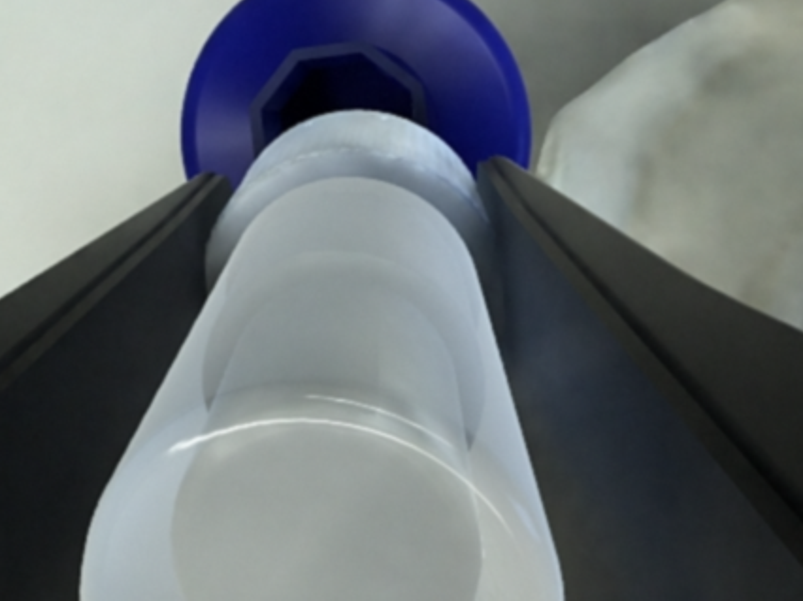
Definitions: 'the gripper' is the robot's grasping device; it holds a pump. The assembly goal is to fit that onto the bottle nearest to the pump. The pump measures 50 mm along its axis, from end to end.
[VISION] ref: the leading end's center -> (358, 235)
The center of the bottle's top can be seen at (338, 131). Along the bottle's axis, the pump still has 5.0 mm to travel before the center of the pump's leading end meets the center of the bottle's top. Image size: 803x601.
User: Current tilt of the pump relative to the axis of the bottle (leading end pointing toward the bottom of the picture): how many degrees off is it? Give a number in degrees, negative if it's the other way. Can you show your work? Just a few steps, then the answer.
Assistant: Leading end at (358, 235)
30 mm back along its center line: (342, 381)
If it were straight, that would be at (329, 298)
The difference has a component of 85.1 px toward the bottom of the picture
At about 14.78 px/mm, that's 85.1 / 14.78 = 5.8 mm
Its tail end leans asin(5.8 / 30) = 11° that way, so its leading end points toward the top of the picture
Answer: -11
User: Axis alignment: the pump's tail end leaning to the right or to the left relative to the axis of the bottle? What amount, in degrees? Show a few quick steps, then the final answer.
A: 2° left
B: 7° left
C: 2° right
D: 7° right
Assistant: Leading end at (358, 235)
30 mm back along its center line: (342, 381)
If it were straight, that would be at (329, 298)
The difference has a component of 11.9 px to the right
At about 14.32 px/mm, that's 11.9 / 14.32 = 0.8 mm
Its tail end leans asin(0.8 / 30) = 2° that way, so its leading end points to the left
Answer: C
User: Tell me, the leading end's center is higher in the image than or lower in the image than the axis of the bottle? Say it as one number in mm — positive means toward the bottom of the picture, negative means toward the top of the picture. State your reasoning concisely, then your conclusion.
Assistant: Leading end at (358, 235), bottle at (338, 131)
Gap along the axis ≈ 5.0 mm
Pushed straight on, it lands at (361, 229)
Its miss has a component of 97.7 px toward the bottom of the picture
Scale that way ≈ 8.72 px/mm
Offset = 97.7 / 8.72 = 11.2 mm
Answer: 11.2
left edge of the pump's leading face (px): (232, 235)
